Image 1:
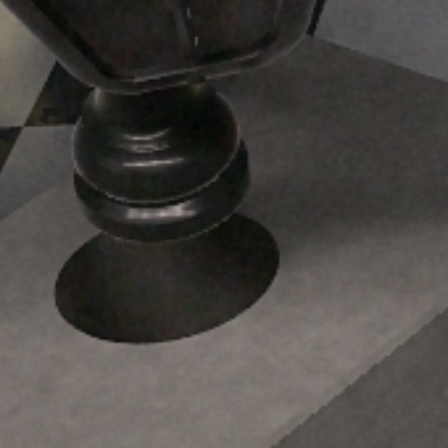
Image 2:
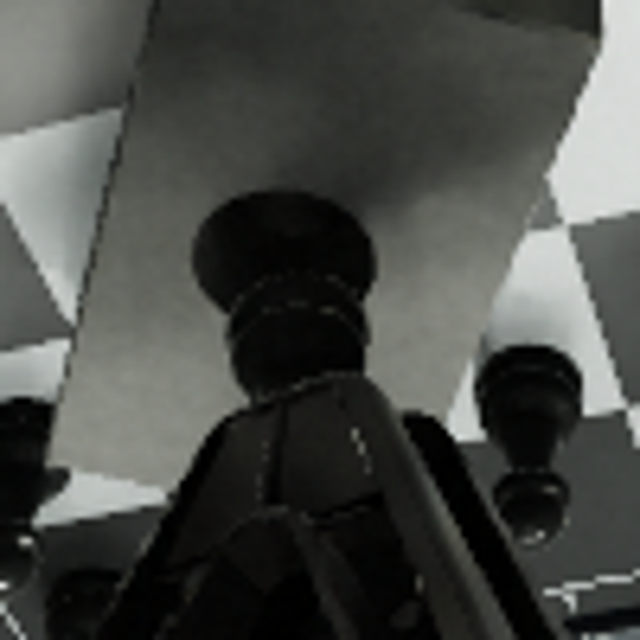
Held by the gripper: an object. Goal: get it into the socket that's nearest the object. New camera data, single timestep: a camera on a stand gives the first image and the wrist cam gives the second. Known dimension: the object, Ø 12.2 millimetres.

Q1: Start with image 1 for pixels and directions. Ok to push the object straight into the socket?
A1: Not yet. Swing the object's rear end 6 degrees away from the camera, pivoting on its leading end. Then guide it straight in.
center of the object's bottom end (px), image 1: (165,189)
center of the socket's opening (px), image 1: (166,273)
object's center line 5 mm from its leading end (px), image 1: (154,133)
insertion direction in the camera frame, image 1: [0.18, 0.81, 0.57]
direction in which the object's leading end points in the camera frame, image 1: [0.13, 0.75, 0.65]
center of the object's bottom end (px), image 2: (297,321)
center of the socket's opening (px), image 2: (283,262)
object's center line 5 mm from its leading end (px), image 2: (298,363)
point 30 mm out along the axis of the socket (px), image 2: (257,506)
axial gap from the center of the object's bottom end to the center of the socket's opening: 7.7 mm
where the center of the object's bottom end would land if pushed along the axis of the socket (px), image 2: (303,264)
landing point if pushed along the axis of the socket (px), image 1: (185,278)
